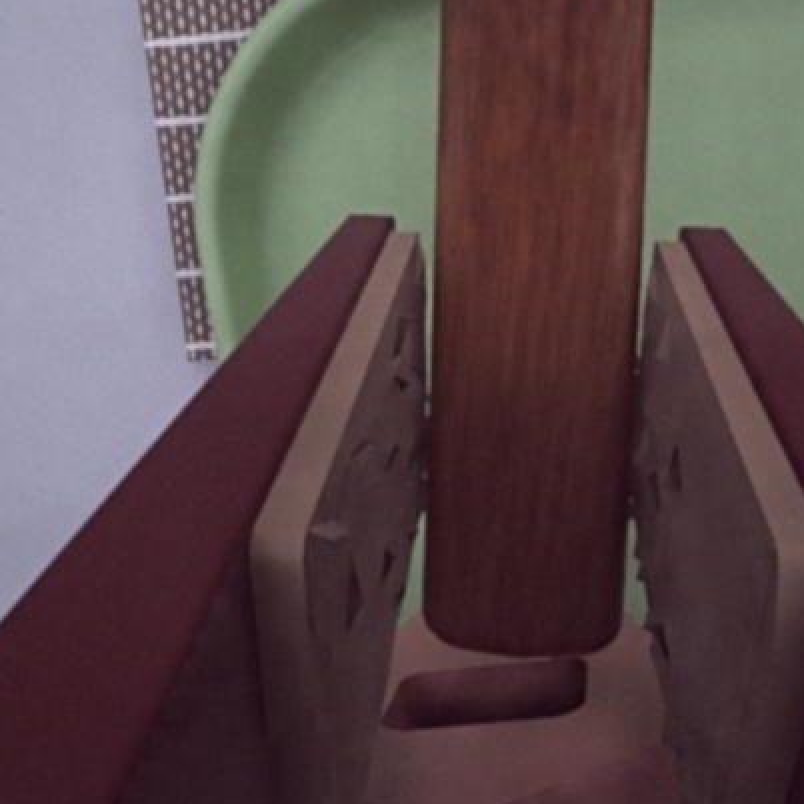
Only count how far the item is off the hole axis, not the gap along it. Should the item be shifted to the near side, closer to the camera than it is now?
No
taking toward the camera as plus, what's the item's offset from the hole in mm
+4.5 mm
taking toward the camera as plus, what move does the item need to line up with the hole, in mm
-4.5 mm
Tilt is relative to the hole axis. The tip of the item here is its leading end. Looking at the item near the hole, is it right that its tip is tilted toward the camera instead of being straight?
No
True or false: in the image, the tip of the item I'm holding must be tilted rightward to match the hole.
True
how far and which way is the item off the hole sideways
3.9 mm right
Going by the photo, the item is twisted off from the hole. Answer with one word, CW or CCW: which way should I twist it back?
CW
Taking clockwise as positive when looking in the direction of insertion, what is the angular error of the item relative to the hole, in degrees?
-4°
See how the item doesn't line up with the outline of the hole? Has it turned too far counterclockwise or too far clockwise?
counterclockwise
